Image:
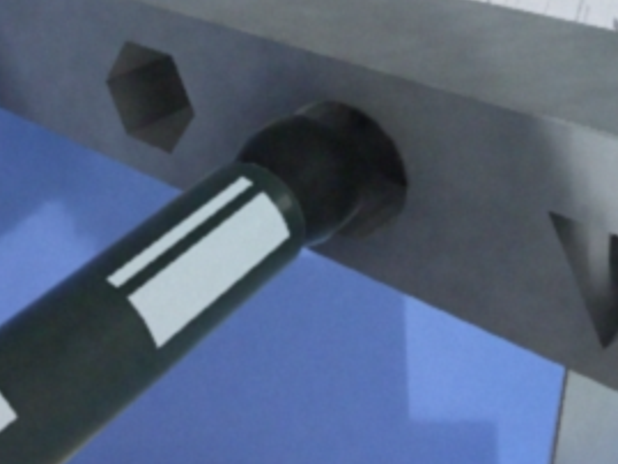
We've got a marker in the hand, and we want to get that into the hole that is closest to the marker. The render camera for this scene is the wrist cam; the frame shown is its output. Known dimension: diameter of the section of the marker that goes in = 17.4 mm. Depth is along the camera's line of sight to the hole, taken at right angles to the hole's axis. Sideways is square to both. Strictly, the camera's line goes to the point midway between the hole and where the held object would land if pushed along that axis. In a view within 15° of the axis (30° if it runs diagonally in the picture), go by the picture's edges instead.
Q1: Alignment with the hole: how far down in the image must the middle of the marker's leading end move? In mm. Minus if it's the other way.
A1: 2.4
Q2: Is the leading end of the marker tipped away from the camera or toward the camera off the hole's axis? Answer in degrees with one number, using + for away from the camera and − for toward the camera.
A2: -5
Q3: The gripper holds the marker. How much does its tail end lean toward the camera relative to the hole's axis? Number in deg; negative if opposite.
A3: -5
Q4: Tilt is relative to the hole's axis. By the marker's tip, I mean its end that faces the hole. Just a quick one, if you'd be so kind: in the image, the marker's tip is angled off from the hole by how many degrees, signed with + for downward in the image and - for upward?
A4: -6°
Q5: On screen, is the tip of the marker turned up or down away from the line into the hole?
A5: up
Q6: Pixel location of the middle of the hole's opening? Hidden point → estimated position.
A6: (339, 170)
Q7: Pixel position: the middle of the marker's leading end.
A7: (317, 163)
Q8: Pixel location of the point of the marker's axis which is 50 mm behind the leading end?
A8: (69, 362)
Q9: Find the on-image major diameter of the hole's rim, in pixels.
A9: 149 px
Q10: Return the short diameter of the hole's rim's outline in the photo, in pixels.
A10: 112 px
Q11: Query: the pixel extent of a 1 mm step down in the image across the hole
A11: 7.0
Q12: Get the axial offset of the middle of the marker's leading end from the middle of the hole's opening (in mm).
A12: 3.6 mm
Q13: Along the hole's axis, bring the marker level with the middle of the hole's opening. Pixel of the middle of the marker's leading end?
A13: (331, 155)
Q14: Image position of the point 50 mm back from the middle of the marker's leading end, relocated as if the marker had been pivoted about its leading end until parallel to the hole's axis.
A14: (61, 315)
